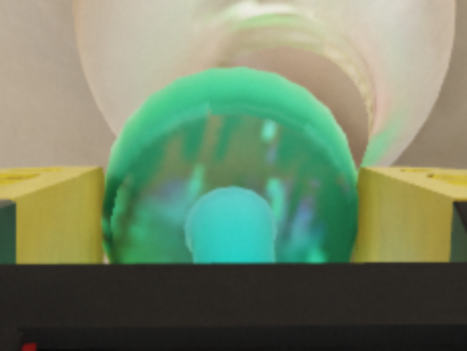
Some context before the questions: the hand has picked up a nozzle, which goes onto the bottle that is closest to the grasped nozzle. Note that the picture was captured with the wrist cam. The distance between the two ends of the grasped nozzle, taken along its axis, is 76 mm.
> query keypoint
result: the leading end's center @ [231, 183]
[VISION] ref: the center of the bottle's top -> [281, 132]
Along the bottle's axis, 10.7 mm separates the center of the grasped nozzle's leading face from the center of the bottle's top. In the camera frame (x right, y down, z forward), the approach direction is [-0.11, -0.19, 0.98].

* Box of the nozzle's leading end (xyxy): [105, 64, 354, 299]
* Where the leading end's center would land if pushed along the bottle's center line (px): [229, 149]
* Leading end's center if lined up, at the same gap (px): [285, 164]
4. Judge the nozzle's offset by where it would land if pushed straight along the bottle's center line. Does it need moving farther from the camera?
No.
